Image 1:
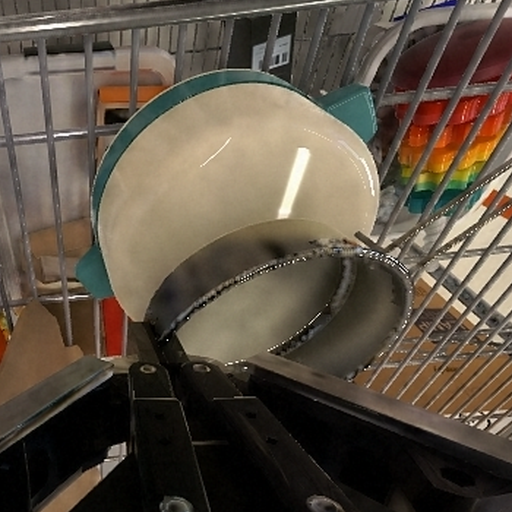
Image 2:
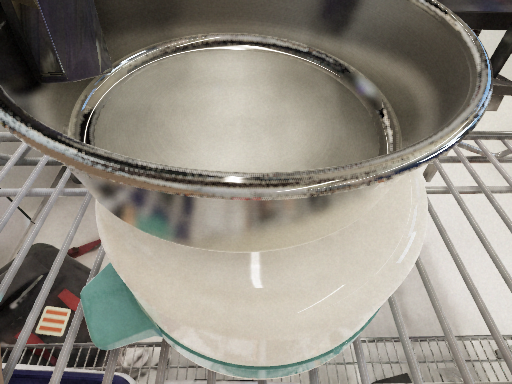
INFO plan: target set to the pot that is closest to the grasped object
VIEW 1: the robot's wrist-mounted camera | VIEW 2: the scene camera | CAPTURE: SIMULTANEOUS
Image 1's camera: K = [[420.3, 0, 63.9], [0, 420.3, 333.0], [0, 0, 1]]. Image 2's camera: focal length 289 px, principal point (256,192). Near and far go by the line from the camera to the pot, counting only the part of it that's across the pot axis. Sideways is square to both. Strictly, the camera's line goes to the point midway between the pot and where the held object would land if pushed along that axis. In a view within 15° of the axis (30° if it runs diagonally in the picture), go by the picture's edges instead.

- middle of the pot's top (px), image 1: (244,263)
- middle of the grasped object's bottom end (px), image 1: (241,305)
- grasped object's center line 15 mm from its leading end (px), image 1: (257,330)
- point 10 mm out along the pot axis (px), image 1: (252,277)
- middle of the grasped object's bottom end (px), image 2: (241,118)
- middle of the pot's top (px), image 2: (262,154)
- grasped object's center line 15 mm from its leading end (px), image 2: (242,70)
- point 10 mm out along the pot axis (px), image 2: (263,132)
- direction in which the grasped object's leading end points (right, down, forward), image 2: [-0.06, 0.61, 0.79]
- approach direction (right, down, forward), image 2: [-0.01, 0.64, 0.77]
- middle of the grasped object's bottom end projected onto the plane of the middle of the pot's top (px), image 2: (242,167)
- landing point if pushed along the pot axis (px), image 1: (225,276)
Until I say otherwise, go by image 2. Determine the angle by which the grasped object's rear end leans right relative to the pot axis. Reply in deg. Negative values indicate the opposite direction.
3
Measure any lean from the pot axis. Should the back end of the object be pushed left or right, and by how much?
Left, 3°
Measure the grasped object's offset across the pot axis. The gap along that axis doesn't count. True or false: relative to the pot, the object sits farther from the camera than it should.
False
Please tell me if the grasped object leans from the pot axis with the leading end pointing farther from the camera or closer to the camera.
farther
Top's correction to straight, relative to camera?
2° away from the camera.
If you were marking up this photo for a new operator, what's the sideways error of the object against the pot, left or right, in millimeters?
Left, 7.1 mm
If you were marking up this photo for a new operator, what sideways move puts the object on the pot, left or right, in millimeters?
Right, 7.1 mm
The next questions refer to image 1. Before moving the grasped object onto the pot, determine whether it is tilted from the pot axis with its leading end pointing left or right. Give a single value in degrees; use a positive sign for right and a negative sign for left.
-1
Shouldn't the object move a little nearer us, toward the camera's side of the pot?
Yes
